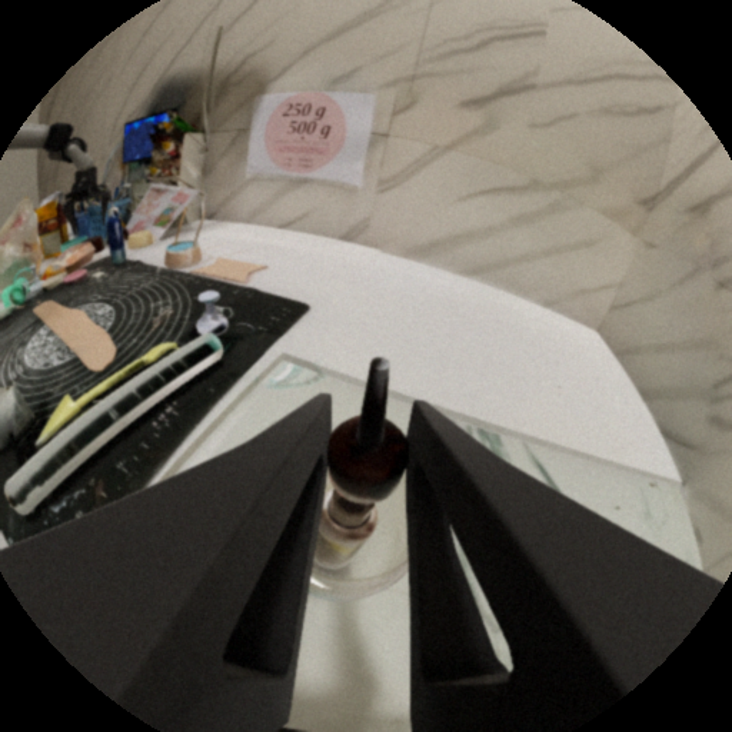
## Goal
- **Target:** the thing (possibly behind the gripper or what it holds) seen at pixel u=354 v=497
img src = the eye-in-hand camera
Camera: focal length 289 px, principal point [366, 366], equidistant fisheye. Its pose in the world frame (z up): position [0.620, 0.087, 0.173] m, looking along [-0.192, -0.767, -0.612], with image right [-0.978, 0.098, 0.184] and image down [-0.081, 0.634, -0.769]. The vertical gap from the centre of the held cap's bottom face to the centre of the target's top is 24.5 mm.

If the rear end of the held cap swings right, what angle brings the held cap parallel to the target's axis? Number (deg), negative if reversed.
5
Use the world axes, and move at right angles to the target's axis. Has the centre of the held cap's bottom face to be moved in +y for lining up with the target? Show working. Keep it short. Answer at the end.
Move right ≈ -0.4 mm, along [-0.92, 0.38, 0.00]
Move away from the camera ≈ 3.4 mm, along [-0.38, -0.92, 0.00]
y: -0.4 × 0.38 + 3.4 × -0.92 = -3.3 mm
So: No
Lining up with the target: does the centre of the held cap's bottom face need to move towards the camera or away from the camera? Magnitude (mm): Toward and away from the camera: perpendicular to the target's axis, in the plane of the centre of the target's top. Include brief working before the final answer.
Lower end at [364, 472], target at [354, 497]
Gap along the axis ≈ 24.5 mm
Pushed straight on, it lands at [352, 505]
Its miss has a component of 8.3 px towards the camera
Scale that way ≈ 2.47 px/mm
Offset = 8.3 / 2.47 = 3.4 mm
So: Away, 3.4 mm
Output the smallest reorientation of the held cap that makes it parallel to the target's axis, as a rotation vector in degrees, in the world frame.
[4, -7, 0]
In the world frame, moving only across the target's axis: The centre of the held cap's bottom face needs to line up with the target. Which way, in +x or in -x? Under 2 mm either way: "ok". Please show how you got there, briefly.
Move right ≈ -0.4 mm, along [-0.92, 0.38, 0.00]
Move away from the camera ≈ 3.4 mm, along [-0.38, -0.92, 0.00]
x: -0.4 × -0.92 + 3.4 × -0.38 = -0.9 mm
So: ok
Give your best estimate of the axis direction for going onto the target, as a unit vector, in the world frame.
[0.00, 0.00, -1.00]
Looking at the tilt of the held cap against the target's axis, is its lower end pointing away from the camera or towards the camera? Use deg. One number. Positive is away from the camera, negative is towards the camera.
7
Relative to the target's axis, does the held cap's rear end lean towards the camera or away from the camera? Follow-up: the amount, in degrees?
Towards, 7°
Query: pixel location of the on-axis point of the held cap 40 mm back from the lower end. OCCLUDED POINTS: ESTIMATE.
[378, 372]
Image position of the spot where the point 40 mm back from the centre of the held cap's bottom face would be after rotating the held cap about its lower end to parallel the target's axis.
[403, 362]
